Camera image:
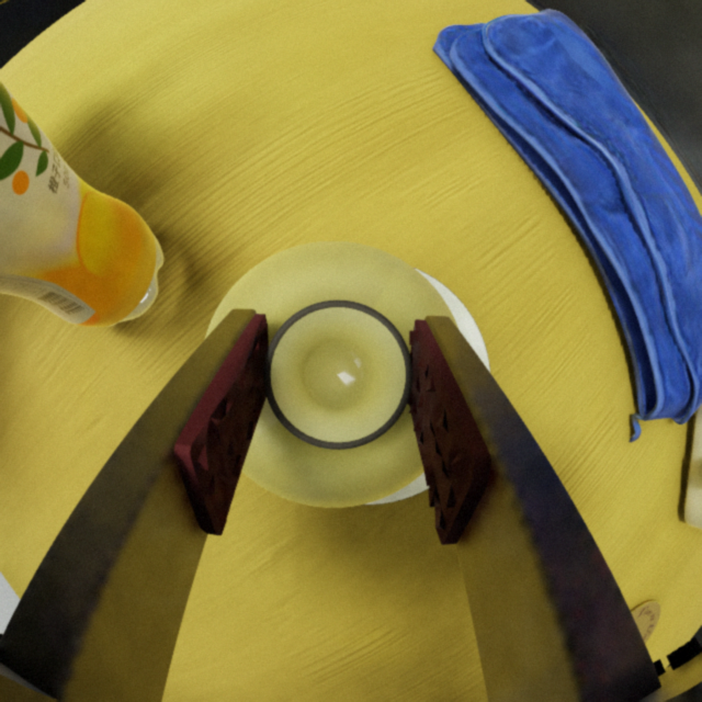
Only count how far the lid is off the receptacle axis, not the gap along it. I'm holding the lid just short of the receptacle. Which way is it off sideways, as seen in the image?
Left.

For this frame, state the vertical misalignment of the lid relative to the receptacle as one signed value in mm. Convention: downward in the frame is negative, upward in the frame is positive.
+3 mm
